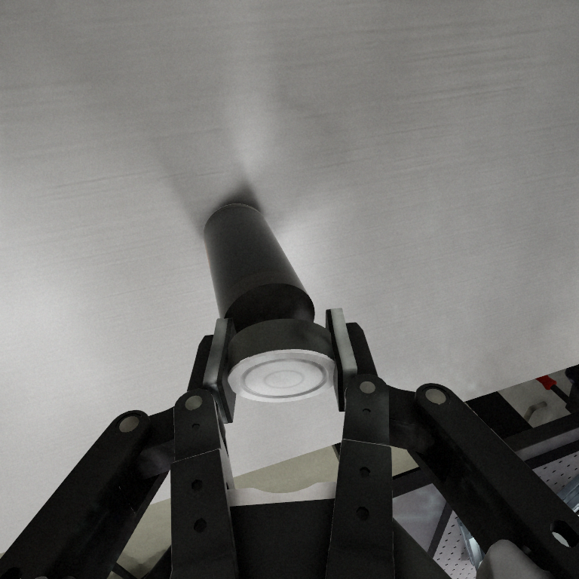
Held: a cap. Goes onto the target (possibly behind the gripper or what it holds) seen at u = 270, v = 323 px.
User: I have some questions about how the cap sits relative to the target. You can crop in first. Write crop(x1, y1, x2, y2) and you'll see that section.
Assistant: crop(210, 260, 390, 440)
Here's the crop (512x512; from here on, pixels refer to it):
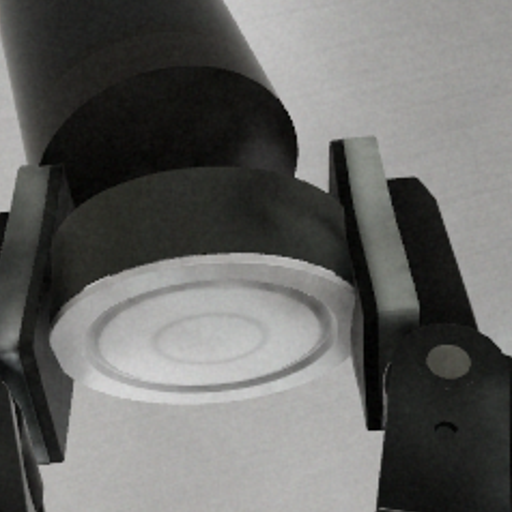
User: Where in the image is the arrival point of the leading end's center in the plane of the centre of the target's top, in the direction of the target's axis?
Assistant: (172,170)
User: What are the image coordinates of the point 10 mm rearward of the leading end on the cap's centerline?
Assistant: (208,320)
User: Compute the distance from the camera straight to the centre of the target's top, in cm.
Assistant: 15.3 cm
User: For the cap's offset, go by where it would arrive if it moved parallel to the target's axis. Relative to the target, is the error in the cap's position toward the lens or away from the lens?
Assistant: Toward the lens
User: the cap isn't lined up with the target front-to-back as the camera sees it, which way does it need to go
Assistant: back, away from the camera
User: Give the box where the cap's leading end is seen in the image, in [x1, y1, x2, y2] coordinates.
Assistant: [52, 167, 353, 320]
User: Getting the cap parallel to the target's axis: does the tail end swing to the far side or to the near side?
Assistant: Near side
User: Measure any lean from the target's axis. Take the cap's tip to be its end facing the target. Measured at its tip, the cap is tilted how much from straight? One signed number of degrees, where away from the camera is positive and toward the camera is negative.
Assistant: -13°
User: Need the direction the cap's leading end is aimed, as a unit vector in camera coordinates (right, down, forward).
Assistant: [-0.08, -0.77, 0.63]
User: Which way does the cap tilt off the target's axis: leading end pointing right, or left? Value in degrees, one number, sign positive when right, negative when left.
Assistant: 15
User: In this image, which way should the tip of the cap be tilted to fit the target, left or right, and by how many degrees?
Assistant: Left, 15 degrees
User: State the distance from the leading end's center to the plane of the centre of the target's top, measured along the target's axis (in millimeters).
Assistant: 18.0 mm
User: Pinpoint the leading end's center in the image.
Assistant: (203,252)
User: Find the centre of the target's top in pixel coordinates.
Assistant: (170,179)
